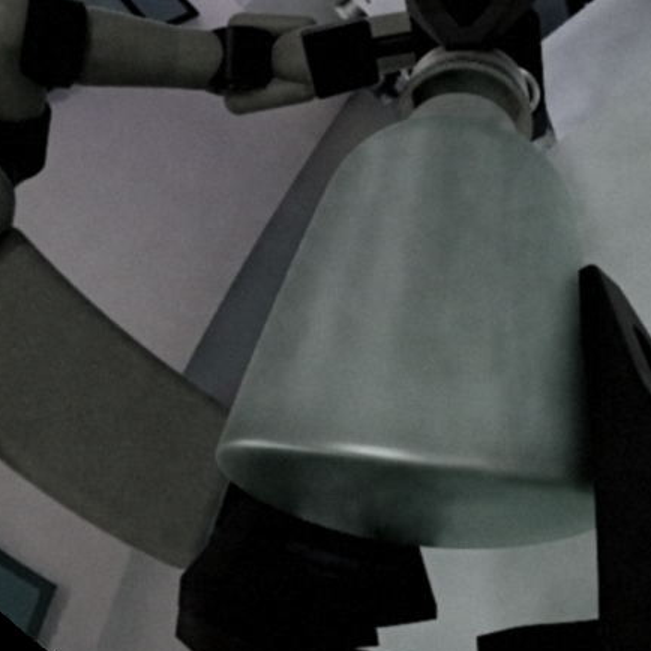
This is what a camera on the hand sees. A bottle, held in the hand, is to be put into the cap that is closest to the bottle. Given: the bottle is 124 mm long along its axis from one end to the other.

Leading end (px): (460, 145)
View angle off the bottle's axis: 33°
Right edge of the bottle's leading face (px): (518, 152)
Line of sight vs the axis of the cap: 27°

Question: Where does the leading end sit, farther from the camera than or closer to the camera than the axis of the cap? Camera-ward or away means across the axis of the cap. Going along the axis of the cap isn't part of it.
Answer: Farther

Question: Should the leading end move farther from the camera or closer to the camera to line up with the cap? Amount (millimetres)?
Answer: 3.4 mm closer
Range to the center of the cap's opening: 17.5 cm
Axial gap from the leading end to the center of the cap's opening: 7.3 mm
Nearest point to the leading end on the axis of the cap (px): (462, 137)
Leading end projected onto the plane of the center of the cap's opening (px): (461, 135)

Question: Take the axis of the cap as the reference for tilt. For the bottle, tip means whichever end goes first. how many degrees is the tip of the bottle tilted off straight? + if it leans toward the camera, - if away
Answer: +4°

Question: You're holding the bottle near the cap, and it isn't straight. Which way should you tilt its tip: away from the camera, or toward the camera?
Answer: away
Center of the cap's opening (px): (463, 127)
